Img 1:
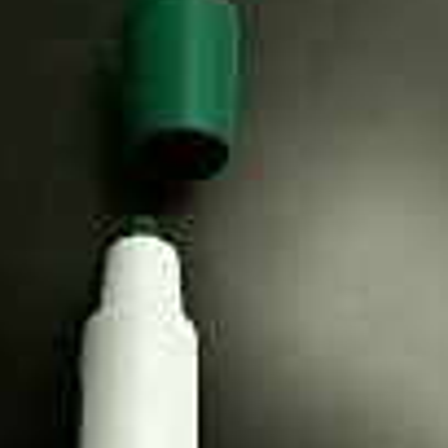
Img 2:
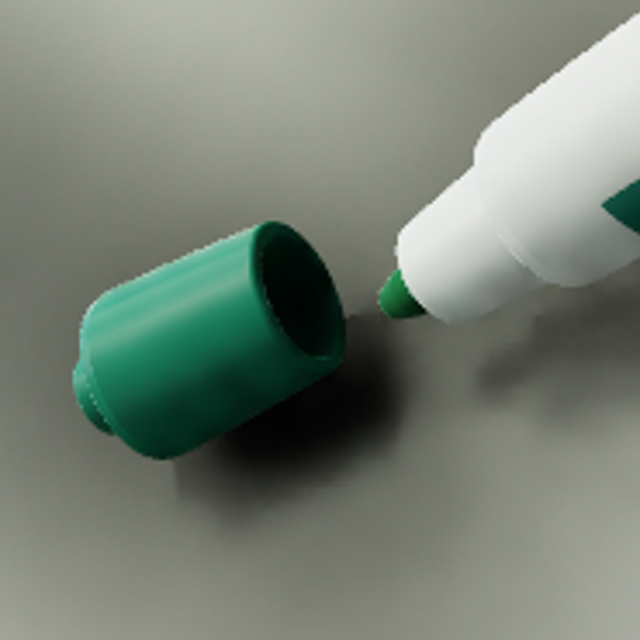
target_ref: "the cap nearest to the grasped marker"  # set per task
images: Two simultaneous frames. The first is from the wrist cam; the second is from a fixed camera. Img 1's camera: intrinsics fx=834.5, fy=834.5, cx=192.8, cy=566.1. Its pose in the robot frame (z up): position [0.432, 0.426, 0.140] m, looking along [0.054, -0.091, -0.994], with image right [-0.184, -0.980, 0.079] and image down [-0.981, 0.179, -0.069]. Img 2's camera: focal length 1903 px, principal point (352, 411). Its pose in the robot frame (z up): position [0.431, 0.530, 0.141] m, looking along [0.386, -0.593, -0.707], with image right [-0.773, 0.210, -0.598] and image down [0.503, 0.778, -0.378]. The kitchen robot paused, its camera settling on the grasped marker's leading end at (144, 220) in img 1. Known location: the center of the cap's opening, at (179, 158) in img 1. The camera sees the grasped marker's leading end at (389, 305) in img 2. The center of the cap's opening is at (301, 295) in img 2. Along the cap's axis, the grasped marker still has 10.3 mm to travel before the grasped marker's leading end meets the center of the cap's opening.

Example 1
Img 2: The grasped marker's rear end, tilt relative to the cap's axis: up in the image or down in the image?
up
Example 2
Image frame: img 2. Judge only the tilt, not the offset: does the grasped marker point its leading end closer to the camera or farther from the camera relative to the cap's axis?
farther
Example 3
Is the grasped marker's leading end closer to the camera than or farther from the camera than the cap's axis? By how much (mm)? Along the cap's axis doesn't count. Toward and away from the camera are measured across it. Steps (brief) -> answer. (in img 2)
Img 2: leading end at (389, 305), cap at (301, 295)
Img 1: leading end at (144, 220), cap at (179, 158)
Let g be the gap along the axis, d the offset away from img 2's camera, and s the offset downward in img 2
s ≈ 4.5 mm
In img 2 it looks 7.5 mm out along the axis: 0.87 g + 0.49 d - 0.01 s = 7.5
In img 1 it looks -5.4 mm across the axis (right is positive): 0.59 d - 0.81 s = -5.4
Solving: g = 10.3 mm, d = -3.0 mm
Final answer: closer, 3.0 mm
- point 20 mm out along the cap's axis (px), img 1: (176, 279)
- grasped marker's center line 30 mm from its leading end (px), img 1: (138, 387)
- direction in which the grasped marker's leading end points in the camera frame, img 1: [0.01, -0.96, 0.29]
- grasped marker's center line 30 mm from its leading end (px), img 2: (612, 157)
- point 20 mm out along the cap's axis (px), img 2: (464, 222)
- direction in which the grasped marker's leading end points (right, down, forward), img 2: [-0.65, 0.40, 0.65]
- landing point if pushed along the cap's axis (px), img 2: (306, 342)
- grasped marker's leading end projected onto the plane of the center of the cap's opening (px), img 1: (145, 157)
